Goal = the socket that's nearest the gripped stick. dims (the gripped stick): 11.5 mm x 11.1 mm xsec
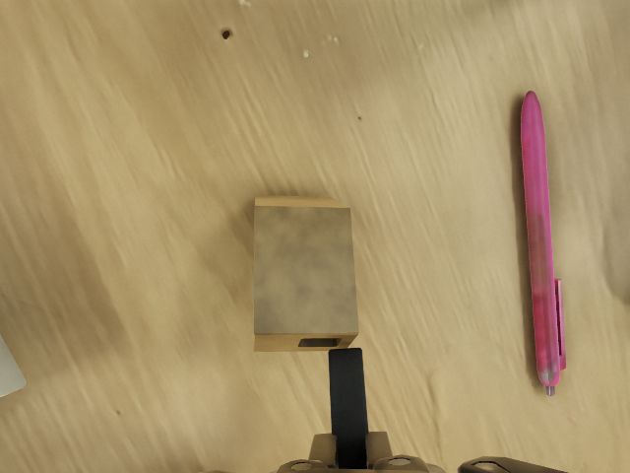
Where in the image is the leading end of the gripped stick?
(345, 352)
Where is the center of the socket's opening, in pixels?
(319, 342)
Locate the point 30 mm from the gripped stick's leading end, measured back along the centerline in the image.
(351, 447)
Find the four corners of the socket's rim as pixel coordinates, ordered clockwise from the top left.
(300, 338), (343, 338), (336, 346), (297, 347)
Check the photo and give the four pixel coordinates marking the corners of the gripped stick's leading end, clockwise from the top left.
(327, 348), (362, 346), (362, 355), (330, 357)
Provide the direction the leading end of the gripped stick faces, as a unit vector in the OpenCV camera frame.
[-0.03, -0.87, 0.49]
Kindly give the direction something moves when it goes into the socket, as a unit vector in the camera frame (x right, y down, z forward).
[-0.04, -0.92, 0.40]
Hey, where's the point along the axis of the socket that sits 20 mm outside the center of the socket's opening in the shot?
(321, 406)
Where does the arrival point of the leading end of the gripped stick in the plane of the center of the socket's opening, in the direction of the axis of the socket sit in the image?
(345, 344)
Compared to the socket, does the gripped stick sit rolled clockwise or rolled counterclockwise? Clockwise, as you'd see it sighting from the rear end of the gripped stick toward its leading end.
counterclockwise
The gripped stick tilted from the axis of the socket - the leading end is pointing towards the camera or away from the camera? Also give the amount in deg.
away, 6 degrees
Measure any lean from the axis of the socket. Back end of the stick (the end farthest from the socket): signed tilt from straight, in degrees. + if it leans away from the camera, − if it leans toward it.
-6°
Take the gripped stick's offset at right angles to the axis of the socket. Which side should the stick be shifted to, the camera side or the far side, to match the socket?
The camera side, 4.9 mm.
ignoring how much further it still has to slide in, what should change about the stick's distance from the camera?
make it closer
